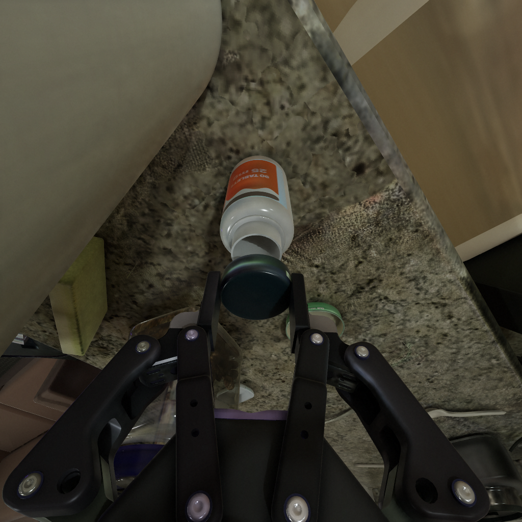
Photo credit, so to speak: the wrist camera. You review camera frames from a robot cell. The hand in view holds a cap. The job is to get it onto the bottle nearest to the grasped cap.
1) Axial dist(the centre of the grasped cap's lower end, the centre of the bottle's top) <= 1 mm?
no
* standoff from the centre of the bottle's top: 19 mm
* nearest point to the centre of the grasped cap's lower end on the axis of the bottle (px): [255, 276]
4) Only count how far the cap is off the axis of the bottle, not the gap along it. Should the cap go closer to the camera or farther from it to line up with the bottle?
Closer
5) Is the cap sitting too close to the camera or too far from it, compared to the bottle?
Too far
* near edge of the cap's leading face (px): [257, 253]
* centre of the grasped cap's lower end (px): [256, 280]
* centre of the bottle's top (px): [256, 254]
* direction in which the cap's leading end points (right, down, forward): [-0.01, -0.64, 0.76]
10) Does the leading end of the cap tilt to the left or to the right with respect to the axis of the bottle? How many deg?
left, 1 deg
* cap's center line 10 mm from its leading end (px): [256, 293]
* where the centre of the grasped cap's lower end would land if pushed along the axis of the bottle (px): [257, 259]
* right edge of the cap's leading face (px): [291, 281]
